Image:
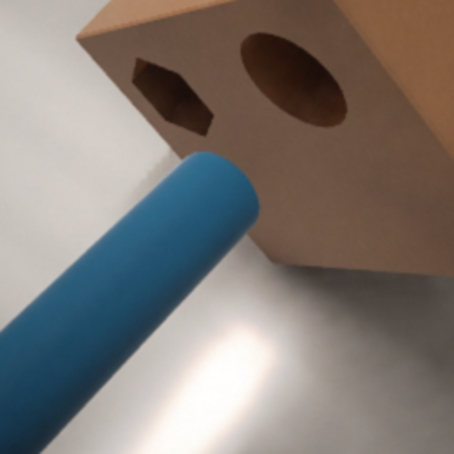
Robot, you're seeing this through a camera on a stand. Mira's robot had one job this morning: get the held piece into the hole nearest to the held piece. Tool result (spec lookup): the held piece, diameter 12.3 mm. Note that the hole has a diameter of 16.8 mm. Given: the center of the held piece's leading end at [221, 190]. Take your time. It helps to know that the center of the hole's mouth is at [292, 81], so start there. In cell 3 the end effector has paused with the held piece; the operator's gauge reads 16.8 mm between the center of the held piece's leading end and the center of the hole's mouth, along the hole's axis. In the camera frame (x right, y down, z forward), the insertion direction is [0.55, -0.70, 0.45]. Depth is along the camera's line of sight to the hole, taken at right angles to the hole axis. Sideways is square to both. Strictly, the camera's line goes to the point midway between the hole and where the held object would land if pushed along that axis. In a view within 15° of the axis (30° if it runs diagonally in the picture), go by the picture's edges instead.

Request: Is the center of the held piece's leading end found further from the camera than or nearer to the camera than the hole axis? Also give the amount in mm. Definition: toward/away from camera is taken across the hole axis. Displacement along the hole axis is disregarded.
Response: further, 4 mm

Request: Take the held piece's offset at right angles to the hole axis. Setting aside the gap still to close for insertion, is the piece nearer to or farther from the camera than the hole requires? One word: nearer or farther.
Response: farther

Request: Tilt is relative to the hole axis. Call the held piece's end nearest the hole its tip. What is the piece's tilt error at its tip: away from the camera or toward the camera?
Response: The tip is off by 14° away from the camera.

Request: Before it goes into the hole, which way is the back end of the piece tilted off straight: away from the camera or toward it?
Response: The back end is tilted 14° toward the camera.
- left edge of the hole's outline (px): [242, 40]
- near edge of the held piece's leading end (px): [241, 168]
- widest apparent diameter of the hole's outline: 128 px
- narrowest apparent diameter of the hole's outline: 61 px
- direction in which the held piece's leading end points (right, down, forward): [0.52, -0.54, 0.66]
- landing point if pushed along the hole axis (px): [294, 100]
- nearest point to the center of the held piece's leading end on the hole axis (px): [217, 172]
